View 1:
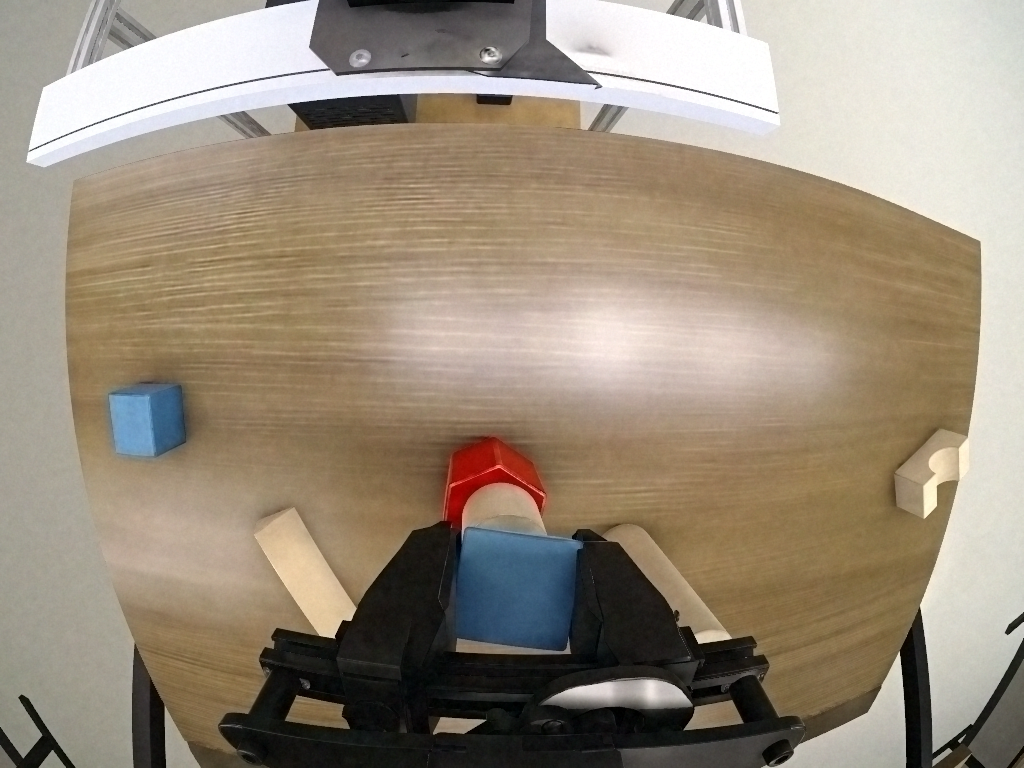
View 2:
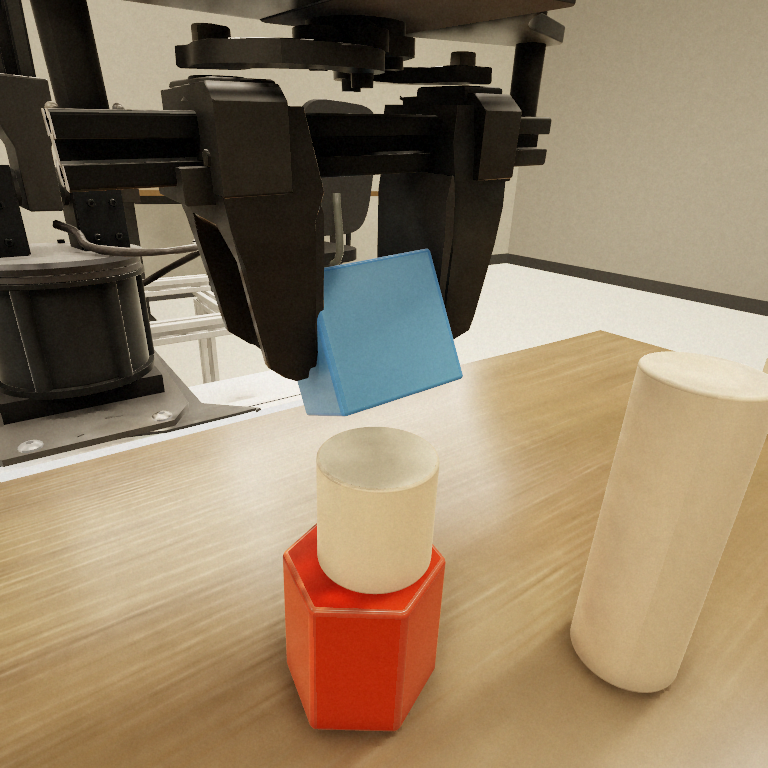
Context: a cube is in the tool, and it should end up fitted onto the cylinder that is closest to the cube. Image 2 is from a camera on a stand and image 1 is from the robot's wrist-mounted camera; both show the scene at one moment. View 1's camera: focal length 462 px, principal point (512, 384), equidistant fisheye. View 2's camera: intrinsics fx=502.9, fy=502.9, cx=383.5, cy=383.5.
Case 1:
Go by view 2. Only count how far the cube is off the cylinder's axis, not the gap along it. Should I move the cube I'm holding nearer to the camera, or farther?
I should move it nearer.
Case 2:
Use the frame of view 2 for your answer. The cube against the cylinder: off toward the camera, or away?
away
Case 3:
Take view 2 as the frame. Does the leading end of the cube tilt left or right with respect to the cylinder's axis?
Right
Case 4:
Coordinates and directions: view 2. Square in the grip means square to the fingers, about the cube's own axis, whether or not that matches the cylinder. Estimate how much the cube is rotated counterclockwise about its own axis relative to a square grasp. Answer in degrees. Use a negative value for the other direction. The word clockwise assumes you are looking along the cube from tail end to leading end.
-7
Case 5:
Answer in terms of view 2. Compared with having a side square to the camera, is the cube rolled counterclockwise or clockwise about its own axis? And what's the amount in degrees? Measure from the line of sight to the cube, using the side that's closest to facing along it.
Counterclockwise, 24 deg
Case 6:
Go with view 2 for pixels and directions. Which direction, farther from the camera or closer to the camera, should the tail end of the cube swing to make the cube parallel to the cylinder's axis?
Closer
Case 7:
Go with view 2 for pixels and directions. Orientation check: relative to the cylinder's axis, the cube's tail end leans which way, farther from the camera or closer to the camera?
Farther
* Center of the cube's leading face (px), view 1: (511, 576)
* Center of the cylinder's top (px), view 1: (506, 554)
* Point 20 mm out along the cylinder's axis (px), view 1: (511, 588)
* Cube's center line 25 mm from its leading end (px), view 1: (514, 589)
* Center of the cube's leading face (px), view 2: (380, 398)
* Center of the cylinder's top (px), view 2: (377, 454)
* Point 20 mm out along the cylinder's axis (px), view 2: (380, 376)
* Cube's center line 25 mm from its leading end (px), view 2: (350, 291)
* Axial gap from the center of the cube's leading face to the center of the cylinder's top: 14.3 mm
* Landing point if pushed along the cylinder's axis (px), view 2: (378, 453)
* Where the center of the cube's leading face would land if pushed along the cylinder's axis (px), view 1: (507, 553)
